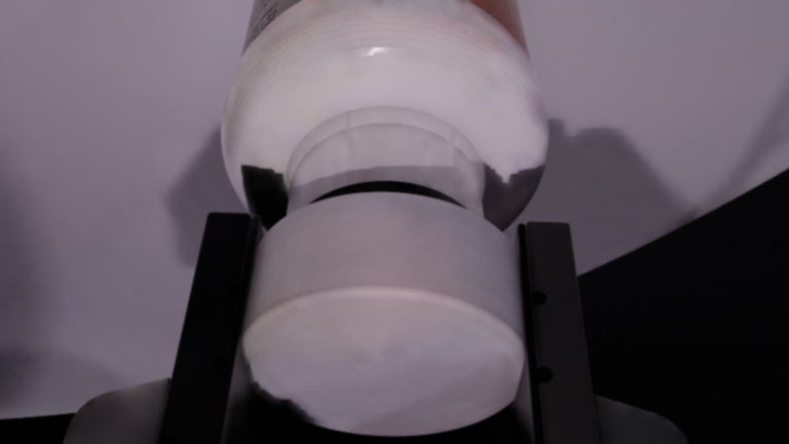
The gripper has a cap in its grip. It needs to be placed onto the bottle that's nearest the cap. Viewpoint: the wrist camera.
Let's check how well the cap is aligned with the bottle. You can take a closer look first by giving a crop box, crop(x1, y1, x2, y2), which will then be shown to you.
crop(110, 24, 530, 444)
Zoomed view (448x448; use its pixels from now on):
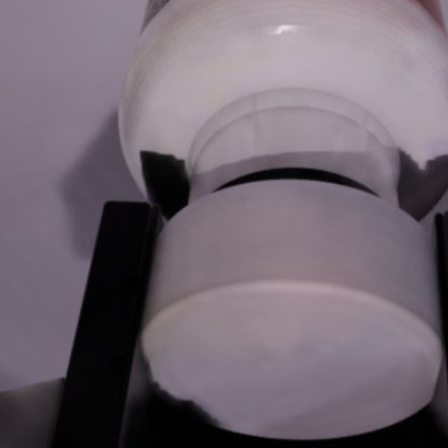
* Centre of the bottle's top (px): [293, 249]
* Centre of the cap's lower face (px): [296, 274]
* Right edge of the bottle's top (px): [403, 249]
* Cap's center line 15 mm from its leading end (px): [291, 371]
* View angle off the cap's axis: 55°
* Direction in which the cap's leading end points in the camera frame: [0.04, -0.77, 0.64]
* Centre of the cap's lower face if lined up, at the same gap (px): [293, 273]
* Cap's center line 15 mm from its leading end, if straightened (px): [296, 365]
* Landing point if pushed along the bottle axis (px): [296, 250]
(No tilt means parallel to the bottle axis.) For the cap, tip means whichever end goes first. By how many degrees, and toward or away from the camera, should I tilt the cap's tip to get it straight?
6 degrees, away from the camera.
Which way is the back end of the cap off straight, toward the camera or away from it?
Away from the camera, by 6°.
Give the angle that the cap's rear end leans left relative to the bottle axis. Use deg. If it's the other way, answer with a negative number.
2
